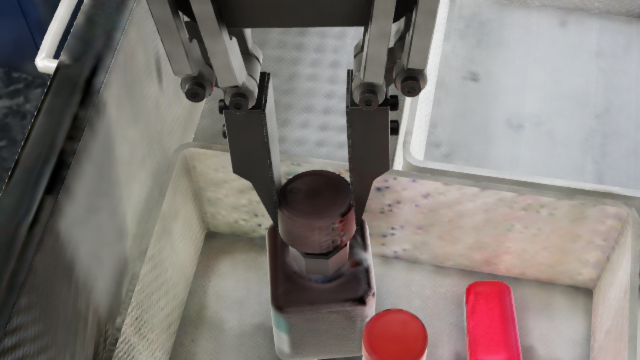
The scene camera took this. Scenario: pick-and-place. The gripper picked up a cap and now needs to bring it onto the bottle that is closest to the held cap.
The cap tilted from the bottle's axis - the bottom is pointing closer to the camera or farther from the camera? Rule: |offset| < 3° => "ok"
Closer

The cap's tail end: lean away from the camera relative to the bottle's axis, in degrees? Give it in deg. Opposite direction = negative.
14

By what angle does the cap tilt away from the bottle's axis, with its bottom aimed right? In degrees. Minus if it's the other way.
0

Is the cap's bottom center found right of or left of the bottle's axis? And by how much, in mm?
Left, 0.3 mm

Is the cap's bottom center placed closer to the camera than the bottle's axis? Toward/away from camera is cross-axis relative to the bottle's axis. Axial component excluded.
Yes

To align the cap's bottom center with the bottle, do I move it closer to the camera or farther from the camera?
Farther
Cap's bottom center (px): [317, 225]
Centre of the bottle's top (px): [319, 233]
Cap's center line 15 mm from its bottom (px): [315, 194]
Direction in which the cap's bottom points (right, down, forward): [0.05, 0.73, 0.68]
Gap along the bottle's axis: 9.0 mm
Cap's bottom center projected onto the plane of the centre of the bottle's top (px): [318, 238]
